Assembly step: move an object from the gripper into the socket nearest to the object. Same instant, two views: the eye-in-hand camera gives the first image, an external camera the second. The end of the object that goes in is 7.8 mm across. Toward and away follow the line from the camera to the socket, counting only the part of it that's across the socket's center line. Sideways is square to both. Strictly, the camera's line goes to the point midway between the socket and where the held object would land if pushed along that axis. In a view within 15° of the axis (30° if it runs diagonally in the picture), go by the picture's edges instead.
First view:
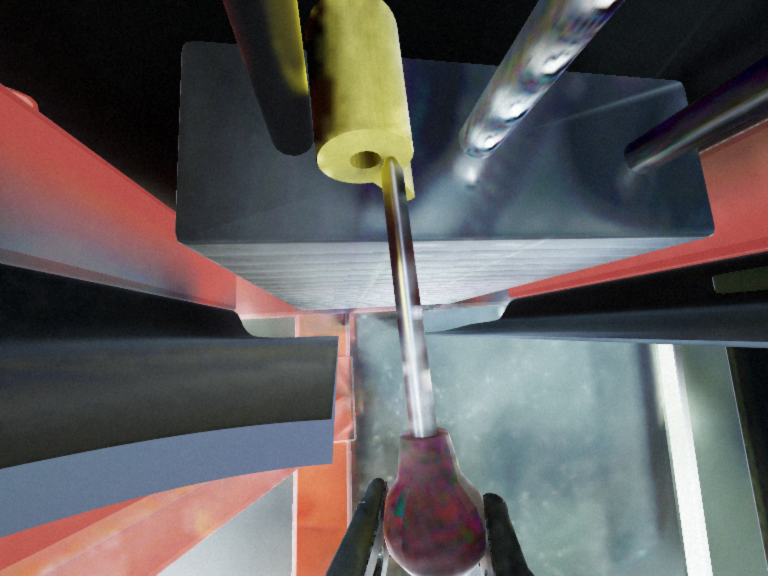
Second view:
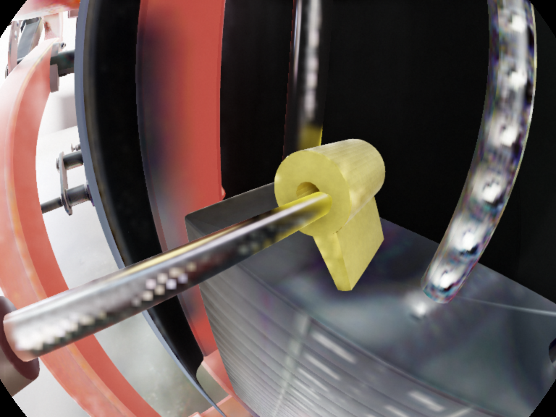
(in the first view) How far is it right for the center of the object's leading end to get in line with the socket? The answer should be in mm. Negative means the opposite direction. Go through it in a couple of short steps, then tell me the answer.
Leading end at (390, 159), socket at (365, 160)
Gap along the axis ≈ 1.2 mm
Pushed straight in, it lands at (389, 156)
Its miss has a component of 24.6 px right
Scale that way ≈ 2.85 px/mm
Offset = 24.6 / 2.85 = 8.6 mm
Answer: -8.6

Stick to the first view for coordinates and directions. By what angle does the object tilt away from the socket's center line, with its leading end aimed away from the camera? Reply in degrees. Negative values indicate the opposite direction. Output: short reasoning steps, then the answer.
If it were straight, the object would be seen about 60° from end-on
It's seen about 55° from end-on
Its rear end leans 60 - 55 = 5° towards the camera, so its leading end points away from the camera
Answer: 5
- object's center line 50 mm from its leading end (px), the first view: (407, 299)
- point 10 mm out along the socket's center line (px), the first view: (368, 187)
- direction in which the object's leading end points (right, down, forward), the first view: [-0.10, -0.97, 0.21]
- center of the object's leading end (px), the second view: (327, 200)
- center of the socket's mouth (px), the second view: (308, 196)
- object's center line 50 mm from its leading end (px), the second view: (199, 260)
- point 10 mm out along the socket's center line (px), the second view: (292, 204)
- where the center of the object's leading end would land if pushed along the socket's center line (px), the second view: (329, 199)
